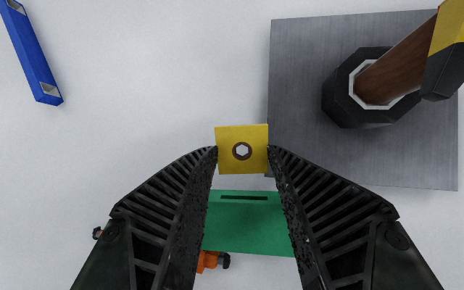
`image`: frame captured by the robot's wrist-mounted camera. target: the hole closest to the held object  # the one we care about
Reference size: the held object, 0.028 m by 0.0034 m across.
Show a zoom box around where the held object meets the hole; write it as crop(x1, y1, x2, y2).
crop(190, 110, 300, 220)
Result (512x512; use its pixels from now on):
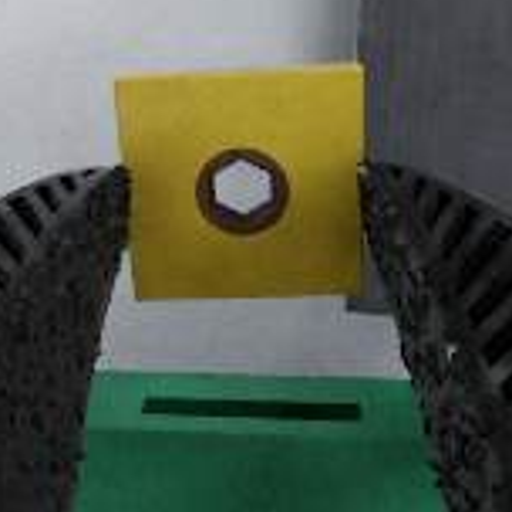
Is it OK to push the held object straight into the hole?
Not yet. Swing the held object's rear end 3° further from the camera, pivoting on its leading end. Turn it 5° clockwise, as seen from its rear end. Then guide it straight in.
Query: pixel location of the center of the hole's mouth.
(250, 409)
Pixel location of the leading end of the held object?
(247, 292)
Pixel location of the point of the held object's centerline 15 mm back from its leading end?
(241, 179)
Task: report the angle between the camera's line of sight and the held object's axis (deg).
61
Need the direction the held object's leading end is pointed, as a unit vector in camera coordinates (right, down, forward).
[0.06, 0.94, 0.33]
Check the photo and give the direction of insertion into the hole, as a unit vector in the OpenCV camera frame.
[0.06, 0.96, 0.28]
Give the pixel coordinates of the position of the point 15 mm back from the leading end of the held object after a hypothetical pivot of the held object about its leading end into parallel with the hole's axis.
(242, 177)
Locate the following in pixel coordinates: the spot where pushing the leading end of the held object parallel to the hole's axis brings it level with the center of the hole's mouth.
(252, 409)
